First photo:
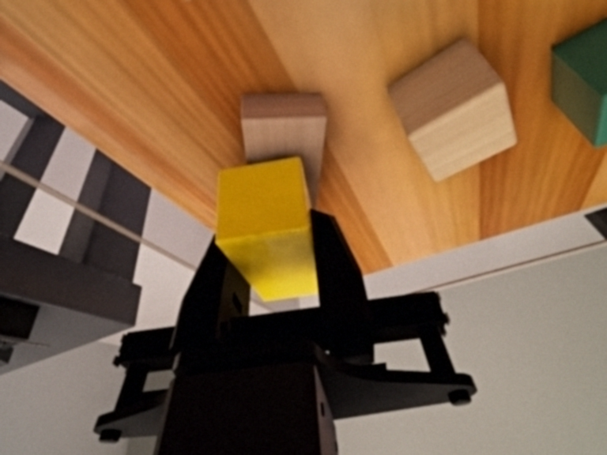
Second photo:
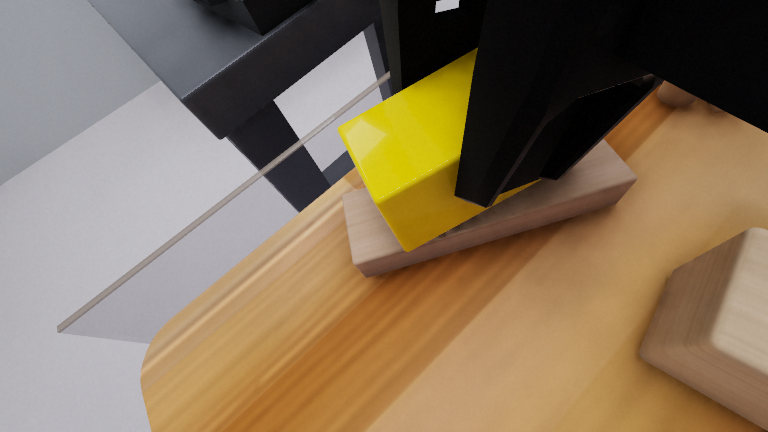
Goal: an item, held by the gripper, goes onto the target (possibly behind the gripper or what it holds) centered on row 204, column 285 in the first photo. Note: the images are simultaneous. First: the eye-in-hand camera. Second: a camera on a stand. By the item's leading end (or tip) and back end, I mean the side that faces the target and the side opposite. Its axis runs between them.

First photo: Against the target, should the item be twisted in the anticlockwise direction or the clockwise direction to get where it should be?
clockwise
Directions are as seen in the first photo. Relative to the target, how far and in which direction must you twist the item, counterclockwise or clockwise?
Twist it 11° clockwise.
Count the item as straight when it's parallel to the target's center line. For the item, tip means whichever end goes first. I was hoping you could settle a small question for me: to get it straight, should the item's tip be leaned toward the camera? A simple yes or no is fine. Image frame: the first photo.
No
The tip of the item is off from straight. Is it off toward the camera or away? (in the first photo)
toward
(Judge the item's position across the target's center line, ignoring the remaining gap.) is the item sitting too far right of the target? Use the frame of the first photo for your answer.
no
